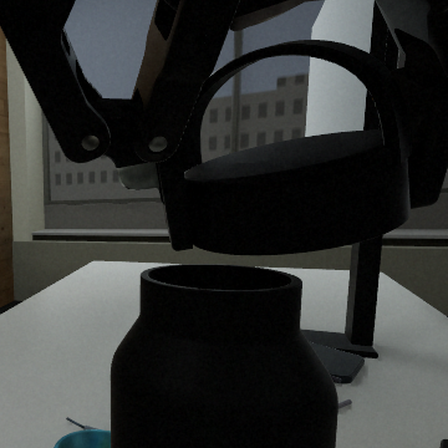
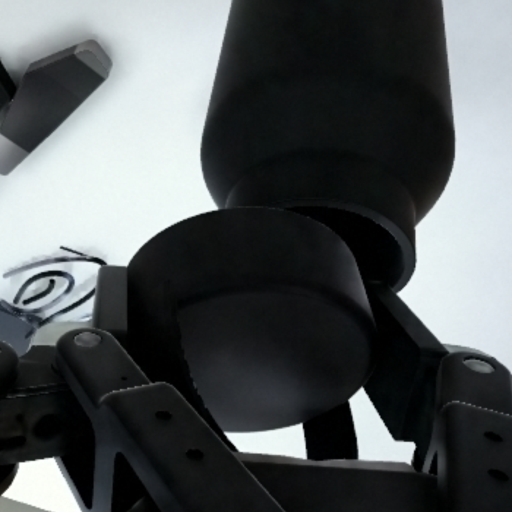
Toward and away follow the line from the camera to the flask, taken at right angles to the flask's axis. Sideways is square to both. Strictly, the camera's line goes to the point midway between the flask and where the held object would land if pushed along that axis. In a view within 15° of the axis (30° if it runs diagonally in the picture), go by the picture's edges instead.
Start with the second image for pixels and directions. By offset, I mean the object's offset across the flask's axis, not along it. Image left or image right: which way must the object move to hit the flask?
Image right
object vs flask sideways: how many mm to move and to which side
18.7 mm, right
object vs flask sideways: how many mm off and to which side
18.7 mm, left
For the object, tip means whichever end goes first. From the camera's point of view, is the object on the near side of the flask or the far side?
The near side.
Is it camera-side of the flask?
Yes.
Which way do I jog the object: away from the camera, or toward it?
away
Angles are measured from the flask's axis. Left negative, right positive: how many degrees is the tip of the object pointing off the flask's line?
-12°
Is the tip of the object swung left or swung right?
It's swung left.
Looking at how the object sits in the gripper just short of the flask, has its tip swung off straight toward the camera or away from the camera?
Its tip has swung 7° away from the camera.
